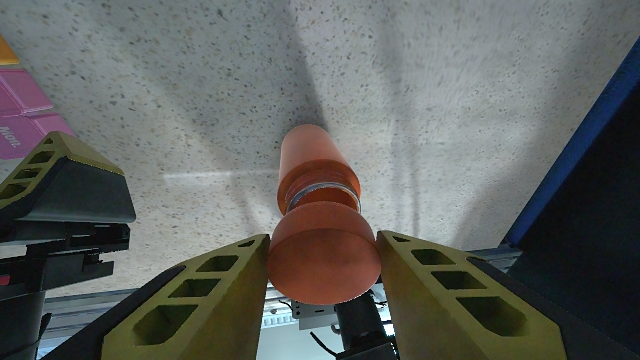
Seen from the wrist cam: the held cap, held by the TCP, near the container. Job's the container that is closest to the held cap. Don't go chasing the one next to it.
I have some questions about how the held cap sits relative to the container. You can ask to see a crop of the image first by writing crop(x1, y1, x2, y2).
crop(240, 130, 390, 280)
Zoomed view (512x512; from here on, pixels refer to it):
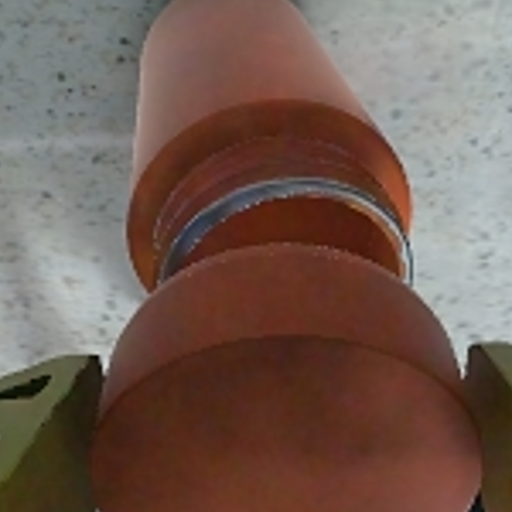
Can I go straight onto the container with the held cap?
Not yet. Swing the held cap's tail end 7 degrees right and 3 degrees to the far side, pivoting on its leading end. Move the held cap 4.0 mm right and 7.8 mm to the near side. Then guide it straight on.
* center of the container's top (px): [289, 294]
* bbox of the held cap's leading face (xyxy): [116, 243, 446, 485]
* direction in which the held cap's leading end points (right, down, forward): [-0.02, -0.47, 0.88]
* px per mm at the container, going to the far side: 4.9
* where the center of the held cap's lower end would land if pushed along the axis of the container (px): [273, 336]
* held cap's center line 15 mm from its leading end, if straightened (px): [300, 464]
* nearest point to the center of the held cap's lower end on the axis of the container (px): [299, 335]
